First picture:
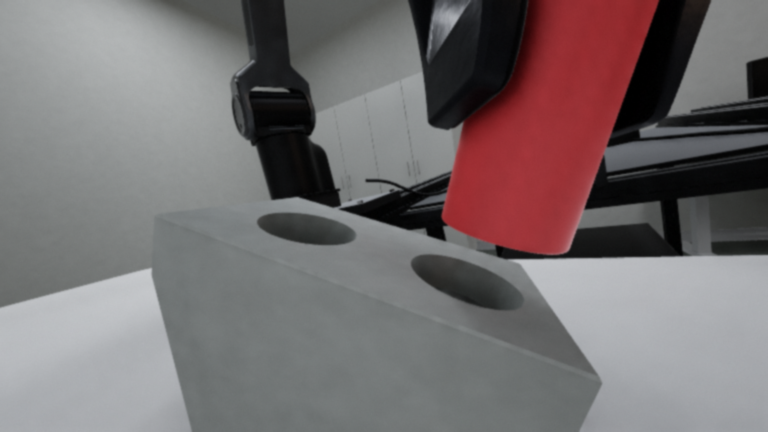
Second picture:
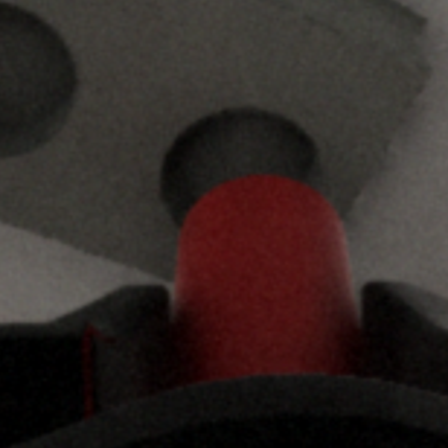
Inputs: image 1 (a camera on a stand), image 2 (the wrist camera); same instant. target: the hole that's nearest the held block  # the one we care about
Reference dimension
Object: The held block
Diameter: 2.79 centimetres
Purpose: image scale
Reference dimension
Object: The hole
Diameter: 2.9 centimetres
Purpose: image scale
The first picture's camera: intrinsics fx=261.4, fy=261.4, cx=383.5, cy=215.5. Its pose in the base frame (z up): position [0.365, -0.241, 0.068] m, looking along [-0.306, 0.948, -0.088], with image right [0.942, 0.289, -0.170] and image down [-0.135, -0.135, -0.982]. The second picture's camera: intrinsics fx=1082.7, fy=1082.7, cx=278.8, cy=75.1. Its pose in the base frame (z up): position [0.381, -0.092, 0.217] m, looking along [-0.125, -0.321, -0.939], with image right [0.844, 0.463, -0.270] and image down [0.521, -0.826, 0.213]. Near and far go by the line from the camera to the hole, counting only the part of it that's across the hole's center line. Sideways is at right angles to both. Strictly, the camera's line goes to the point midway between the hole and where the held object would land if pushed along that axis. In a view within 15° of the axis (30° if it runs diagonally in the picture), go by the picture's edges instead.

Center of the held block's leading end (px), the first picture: x=499, y=231
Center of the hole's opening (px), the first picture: x=464, y=277
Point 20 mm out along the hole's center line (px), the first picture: x=488, y=203
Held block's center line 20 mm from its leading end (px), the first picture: x=524, y=145
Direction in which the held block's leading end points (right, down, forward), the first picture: [-0.17, 0.96, 0.24]
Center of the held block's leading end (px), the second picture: x=262, y=245
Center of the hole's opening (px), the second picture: x=241, y=181
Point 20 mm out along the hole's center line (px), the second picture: x=250, y=243
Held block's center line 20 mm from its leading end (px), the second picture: x=264, y=320
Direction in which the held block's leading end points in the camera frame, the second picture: [-0.03, -0.42, 0.91]
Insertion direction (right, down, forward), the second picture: [-0.10, -0.41, 0.91]
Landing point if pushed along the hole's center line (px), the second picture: x=255, y=200
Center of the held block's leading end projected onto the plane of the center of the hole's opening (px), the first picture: x=480, y=286
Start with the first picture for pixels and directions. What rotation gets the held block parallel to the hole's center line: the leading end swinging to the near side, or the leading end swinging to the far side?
Near side
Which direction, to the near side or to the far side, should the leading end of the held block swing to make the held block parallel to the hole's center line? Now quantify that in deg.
3° to the near side
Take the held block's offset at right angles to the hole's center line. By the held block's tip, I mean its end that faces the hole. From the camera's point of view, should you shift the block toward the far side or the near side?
The far side
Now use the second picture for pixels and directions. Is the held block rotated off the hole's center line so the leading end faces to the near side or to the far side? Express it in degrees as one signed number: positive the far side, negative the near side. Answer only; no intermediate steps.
-1
